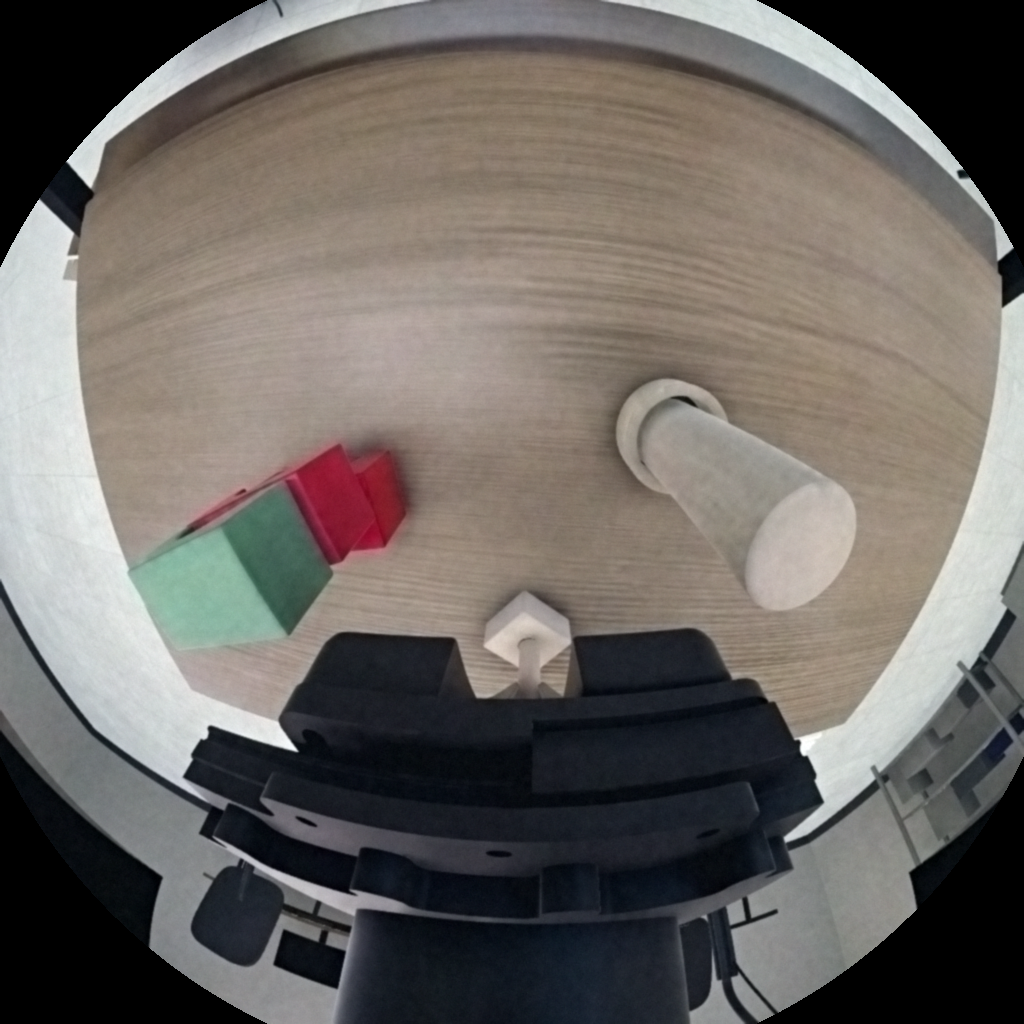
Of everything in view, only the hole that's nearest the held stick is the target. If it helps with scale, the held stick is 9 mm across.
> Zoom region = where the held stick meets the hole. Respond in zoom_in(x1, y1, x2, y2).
zoom_in(480, 630, 590, 740)
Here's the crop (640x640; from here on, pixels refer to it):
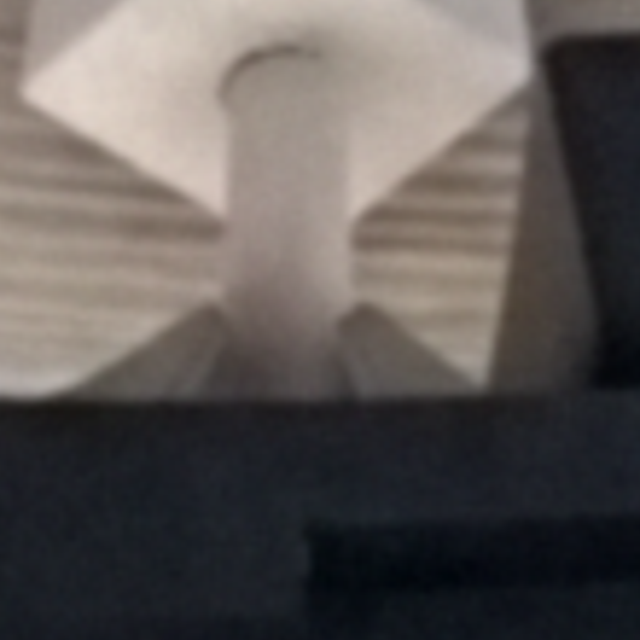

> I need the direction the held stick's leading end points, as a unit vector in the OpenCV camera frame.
[0.04, -0.44, 0.90]

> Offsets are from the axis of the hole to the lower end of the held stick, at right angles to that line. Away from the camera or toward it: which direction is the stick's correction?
Away from the camera.

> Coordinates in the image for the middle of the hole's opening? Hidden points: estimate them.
[282, 95]

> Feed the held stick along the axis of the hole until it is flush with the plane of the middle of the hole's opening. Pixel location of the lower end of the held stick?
[288, 59]

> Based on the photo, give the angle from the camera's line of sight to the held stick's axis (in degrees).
46°

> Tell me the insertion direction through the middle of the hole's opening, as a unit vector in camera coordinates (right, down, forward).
[0.04, -0.42, 0.91]

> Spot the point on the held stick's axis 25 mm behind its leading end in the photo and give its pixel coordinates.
[286, 346]

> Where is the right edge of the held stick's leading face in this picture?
[347, 90]

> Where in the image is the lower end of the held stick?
[288, 90]

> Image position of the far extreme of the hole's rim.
[281, 137]

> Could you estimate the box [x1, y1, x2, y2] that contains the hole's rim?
[222, 52, 343, 136]
